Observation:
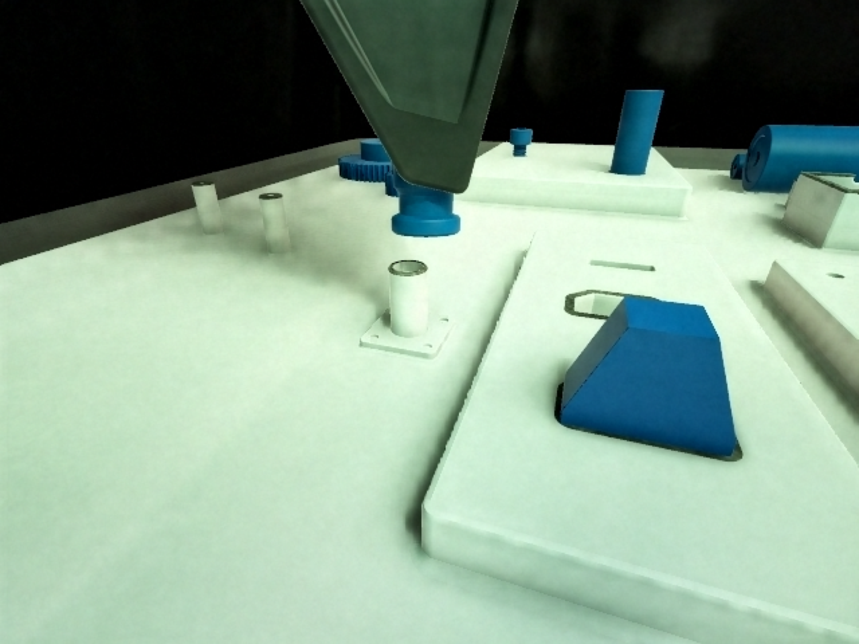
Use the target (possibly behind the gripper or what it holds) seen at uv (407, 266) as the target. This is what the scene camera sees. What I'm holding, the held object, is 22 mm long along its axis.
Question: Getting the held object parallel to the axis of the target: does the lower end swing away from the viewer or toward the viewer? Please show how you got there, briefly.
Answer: If it were straight, the held object would be seen about 73° from end-on
It's seen about 81° from end-on
Its top leans 81 - 73 = 8° away from the viewer, so its lower end points toward the viewer
So: away
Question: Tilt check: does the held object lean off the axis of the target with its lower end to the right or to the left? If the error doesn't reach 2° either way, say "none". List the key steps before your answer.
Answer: Lower end at (425, 232)
10 mm back along its center line: (426, 182)
If it were straight, that would be at (425, 182)
The difference has a component of 0.8 px to the right
At about 5.01 px/mm, that's 0.8 / 5.01 = 0.2 mm
Its top leans asin(0.2 / 10) = 1° that way, so its lower end points to the left
So: none
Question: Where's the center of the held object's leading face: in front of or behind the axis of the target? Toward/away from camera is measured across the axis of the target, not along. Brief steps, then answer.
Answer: Lower end at (425, 232), target at (407, 266)
Gap along the axis ≈ 6.6 mm
Pushed straight on, it lands at (426, 262)
Its miss has a component of 3.7 px away from the viewer
Scale that way ≈ 1.66 px/mm
Offset = 3.7 / 1.66 = 2.2 mm
So: behind
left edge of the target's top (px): (387, 266)
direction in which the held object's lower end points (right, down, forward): [-0.01, 0.94, 0.35]
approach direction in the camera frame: [0.00, 0.88, 0.47]
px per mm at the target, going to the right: 4.7
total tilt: 8°
